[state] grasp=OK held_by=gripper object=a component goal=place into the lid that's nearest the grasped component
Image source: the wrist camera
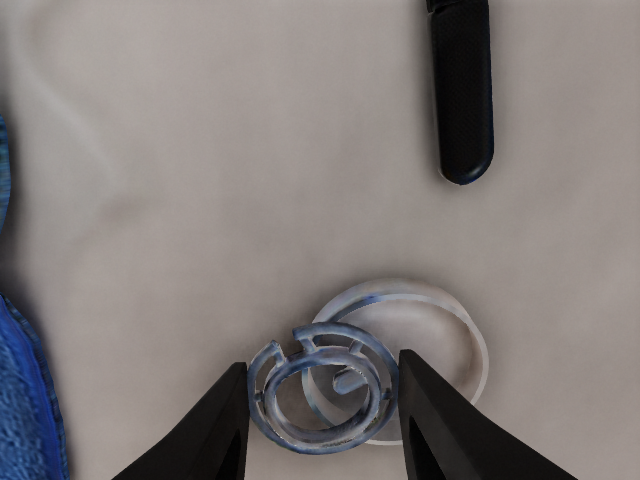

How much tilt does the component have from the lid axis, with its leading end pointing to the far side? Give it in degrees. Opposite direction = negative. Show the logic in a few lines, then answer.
Leading end at (320, 388)
10 mm back along its center line: (320, 417)
If it were straight, that would be at (320, 418)
The difference has a component of 0.4 px to the near side
At about 3.4 px/mm, that's 0.4 / 3.4 = 0.1 mm
Its back end leans asin(0.1 / 10) = 1° that way, so its leading end points to the far side
Answer: +1
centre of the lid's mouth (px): (395, 375)
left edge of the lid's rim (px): (308, 386)
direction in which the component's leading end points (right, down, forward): [-0.01, -0.38, 0.93]
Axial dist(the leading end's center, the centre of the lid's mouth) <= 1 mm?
no
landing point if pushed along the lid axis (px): (319, 379)
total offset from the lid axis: 19.2 mm
